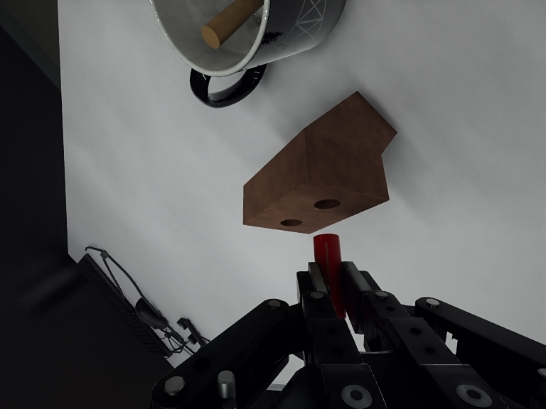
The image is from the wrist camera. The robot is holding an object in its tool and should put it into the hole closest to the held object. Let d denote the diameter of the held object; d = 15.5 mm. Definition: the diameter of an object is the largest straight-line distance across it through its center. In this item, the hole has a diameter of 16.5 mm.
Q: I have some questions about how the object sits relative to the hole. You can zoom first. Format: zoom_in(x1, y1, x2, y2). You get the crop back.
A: zoom_in(240, 170, 410, 340)
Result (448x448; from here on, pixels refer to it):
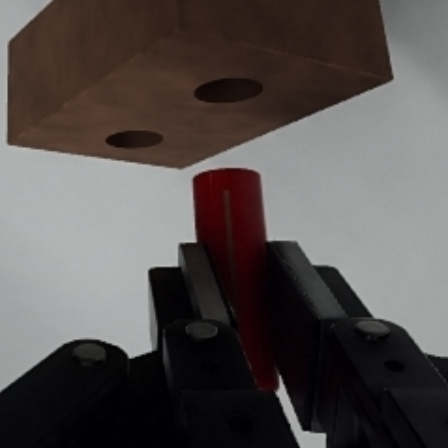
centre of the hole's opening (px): (228, 91)
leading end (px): (226, 176)
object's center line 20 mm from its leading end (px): (233, 265)
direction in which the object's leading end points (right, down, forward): [-0.01, -0.93, 0.37]
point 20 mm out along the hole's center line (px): (236, 171)
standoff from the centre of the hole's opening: 22 mm
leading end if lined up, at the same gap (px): (236, 179)
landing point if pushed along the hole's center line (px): (217, 88)
